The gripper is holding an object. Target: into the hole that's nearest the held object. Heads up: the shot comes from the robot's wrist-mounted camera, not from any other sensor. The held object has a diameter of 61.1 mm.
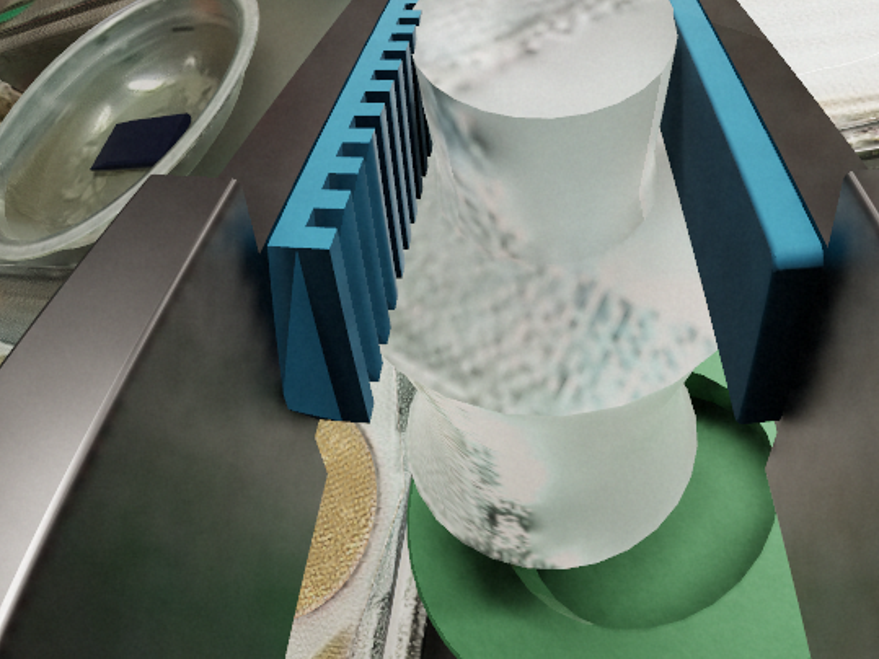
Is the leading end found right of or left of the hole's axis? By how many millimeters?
left, 11.7 mm
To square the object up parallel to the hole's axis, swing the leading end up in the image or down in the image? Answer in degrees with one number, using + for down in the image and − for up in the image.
-1
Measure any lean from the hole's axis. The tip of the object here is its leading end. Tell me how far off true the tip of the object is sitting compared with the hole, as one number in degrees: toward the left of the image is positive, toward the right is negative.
18°
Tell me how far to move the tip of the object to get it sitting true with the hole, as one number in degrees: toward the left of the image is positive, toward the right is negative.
-18°
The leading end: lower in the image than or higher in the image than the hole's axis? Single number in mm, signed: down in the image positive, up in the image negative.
-9.5
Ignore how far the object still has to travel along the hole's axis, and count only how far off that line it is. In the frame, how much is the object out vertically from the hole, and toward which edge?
9.5 mm, toward the top edge
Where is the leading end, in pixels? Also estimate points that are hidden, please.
[551, 430]
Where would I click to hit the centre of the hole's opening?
[632, 492]
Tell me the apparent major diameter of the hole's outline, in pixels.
287 px
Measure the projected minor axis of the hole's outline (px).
257 px
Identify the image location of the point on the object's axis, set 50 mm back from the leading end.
[549, 320]
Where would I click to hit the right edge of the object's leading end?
[696, 425]
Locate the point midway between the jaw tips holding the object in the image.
[543, 44]
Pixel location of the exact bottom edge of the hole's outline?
[639, 629]
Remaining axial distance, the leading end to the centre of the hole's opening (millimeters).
23.1 mm
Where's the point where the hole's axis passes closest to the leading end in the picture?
[607, 466]
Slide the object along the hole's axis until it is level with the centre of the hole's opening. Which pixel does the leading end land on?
[581, 460]
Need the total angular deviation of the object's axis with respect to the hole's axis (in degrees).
18°
